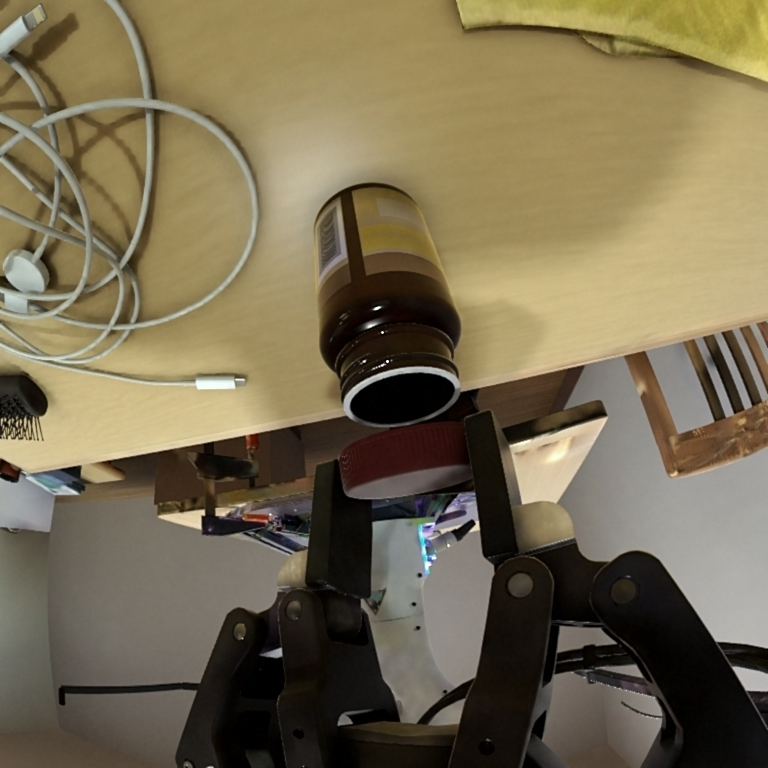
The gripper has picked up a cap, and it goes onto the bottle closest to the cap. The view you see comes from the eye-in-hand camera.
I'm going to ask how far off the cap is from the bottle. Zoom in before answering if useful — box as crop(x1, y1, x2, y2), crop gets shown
crop(310, 300, 570, 560)
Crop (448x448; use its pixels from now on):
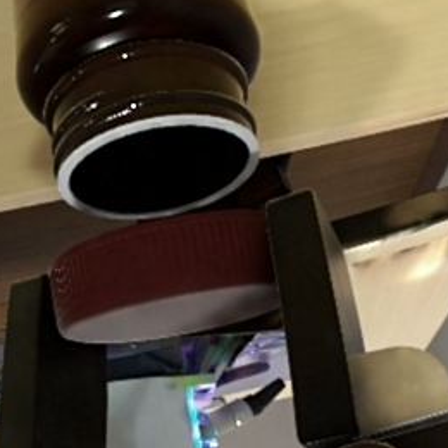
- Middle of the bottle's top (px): [160, 175]
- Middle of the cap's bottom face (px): [172, 254]
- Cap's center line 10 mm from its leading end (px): [183, 312]
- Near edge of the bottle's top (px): [150, 121]
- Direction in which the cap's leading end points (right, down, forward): [-0.16, -0.90, 0.42]
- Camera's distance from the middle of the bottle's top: 11.4 cm
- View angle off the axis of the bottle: 63°
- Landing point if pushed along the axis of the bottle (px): [158, 181]
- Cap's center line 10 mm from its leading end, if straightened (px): [183, 311]

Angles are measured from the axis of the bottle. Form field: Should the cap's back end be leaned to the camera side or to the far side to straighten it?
The back end should be leaned 6° to the camera side.

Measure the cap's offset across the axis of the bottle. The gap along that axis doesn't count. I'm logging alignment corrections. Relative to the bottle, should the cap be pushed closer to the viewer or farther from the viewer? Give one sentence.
It should be pushed closer to the viewer.

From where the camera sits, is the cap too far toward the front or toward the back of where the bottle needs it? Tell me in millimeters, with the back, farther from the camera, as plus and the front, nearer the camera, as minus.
+2.3 mm
